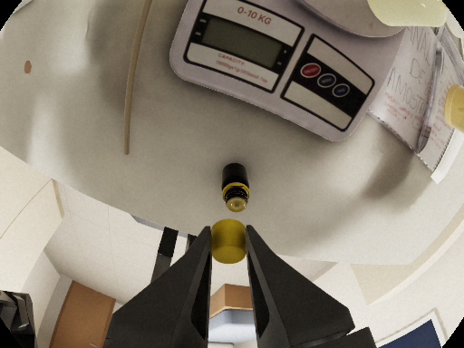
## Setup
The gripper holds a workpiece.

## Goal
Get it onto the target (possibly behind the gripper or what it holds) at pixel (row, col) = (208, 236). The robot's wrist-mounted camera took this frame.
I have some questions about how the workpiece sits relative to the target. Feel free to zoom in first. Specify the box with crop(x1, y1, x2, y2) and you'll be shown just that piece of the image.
crop(180, 160, 280, 260)
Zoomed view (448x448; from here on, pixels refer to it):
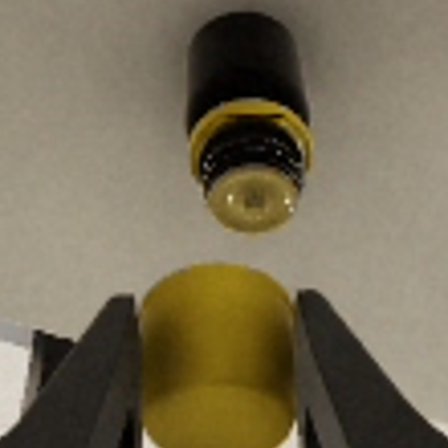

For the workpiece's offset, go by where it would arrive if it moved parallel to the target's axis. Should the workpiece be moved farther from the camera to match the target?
Yes

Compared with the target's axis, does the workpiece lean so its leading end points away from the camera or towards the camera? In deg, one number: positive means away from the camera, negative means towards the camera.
3

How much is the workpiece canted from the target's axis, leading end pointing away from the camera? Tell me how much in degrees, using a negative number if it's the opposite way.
3

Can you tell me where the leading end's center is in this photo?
x=216, y=318

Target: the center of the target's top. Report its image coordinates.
x=254, y=214

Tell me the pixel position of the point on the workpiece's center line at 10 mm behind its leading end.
x=217, y=373

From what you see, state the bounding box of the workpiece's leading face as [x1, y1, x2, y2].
[138, 261, 295, 367]

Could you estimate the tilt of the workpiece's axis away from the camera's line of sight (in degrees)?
47

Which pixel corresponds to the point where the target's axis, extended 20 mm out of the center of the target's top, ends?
x=260, y=302

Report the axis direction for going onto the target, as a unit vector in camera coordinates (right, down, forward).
[-0.03, -0.53, 0.85]

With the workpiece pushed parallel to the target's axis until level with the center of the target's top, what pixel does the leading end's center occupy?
x=214, y=184
